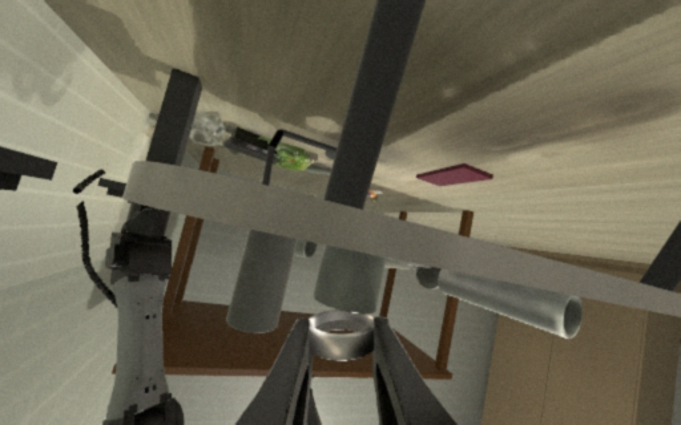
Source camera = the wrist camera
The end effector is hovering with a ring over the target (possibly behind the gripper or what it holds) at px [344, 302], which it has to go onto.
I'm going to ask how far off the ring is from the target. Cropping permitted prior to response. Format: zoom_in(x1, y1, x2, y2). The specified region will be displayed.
zoom_in(270, 220, 420, 370)
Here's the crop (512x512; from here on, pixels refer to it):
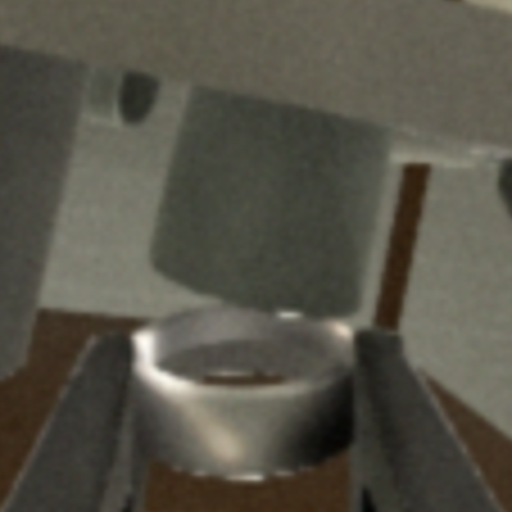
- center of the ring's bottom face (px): (243, 343)
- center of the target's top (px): (253, 279)
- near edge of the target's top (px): (246, 309)
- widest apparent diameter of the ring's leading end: 238 px
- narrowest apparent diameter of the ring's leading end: 93 px
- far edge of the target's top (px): (258, 255)
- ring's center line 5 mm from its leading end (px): (243, 388)
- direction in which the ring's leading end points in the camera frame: [-0.01, -1.00, 0.03]
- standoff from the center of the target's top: 5 mm
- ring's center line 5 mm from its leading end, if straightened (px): (233, 388)
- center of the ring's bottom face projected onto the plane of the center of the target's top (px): (253, 296)
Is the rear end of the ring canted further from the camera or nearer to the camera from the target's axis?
further
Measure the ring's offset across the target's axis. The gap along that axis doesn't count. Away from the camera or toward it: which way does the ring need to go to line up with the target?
away
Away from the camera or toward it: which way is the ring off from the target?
toward
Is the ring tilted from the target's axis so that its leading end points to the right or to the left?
left
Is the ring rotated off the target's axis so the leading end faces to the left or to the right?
left
